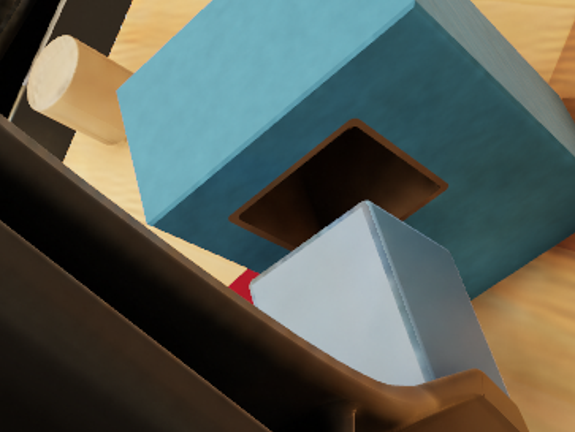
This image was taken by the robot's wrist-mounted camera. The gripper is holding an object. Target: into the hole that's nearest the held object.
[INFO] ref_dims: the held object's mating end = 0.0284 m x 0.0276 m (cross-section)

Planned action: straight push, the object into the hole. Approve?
No. Move the object 2.5 mm right and 1.9 mm closer to the camera. Then slide it straight in.
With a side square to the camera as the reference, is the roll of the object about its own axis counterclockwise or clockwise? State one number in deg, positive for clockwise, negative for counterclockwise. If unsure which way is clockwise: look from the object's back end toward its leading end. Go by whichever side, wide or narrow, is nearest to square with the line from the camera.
-28
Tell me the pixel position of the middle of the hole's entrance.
(342, 202)
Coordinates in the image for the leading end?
(351, 264)
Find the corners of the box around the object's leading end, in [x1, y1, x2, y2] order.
[244, 194, 451, 321]
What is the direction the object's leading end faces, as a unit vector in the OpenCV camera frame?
[-0.28, -0.82, 0.49]
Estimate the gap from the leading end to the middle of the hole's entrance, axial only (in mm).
12.5 mm
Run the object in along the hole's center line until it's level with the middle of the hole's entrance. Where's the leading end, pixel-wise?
(332, 212)
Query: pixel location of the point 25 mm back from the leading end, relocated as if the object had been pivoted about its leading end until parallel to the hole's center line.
(393, 380)
